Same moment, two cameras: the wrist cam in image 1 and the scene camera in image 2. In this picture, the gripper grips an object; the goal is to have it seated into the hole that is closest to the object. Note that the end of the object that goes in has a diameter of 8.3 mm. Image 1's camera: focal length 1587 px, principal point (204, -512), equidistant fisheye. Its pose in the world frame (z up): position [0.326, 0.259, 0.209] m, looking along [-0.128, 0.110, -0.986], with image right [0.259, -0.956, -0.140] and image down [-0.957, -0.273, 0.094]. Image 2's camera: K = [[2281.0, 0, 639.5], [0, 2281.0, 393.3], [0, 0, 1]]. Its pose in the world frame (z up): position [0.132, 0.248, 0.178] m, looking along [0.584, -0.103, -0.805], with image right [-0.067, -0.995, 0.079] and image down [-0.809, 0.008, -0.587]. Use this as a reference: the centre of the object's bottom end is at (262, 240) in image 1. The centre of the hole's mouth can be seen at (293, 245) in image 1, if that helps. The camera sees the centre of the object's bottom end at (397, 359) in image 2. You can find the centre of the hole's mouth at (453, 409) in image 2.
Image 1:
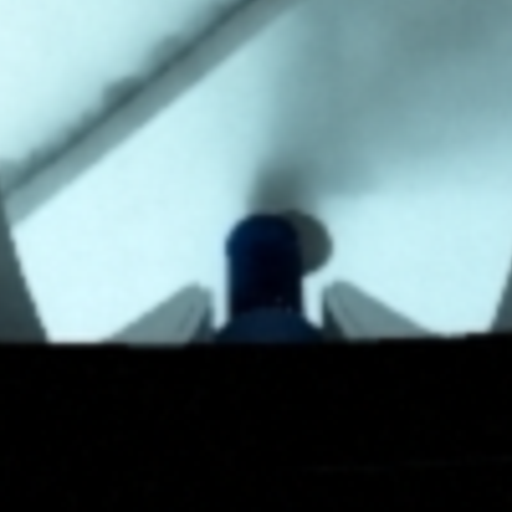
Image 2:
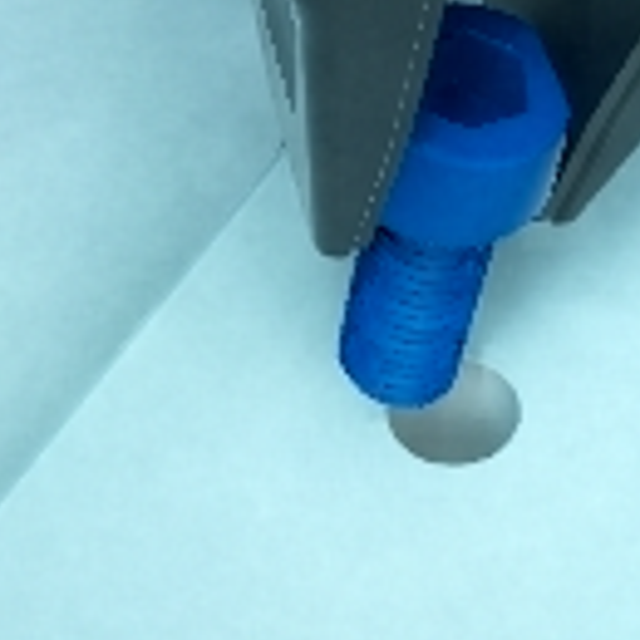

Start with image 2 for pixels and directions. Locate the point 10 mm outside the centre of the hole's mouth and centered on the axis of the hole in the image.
(455, 319)

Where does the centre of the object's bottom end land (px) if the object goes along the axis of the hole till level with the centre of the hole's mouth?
(398, 389)

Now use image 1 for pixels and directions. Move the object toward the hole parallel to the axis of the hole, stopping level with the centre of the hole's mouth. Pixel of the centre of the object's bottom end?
(266, 224)

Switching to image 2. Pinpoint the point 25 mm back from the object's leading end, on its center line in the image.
(454, 116)

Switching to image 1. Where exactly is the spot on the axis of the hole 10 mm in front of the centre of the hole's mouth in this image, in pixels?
(285, 292)

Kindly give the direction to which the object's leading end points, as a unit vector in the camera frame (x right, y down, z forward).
[0.01, -0.16, 0.99]

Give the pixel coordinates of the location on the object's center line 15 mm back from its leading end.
(265, 321)

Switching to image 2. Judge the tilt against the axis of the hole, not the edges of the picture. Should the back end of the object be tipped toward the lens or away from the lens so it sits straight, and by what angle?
Away from the lens, 2°

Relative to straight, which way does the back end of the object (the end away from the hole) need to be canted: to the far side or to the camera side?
Far side

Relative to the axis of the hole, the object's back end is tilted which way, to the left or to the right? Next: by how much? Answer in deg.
right, 8°

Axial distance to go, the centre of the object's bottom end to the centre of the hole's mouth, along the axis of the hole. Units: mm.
3.5 mm

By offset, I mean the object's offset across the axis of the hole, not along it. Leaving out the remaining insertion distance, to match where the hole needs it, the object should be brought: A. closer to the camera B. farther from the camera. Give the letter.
A

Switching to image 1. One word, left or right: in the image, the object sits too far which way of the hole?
left

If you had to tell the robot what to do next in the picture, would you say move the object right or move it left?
I'd say move it right.
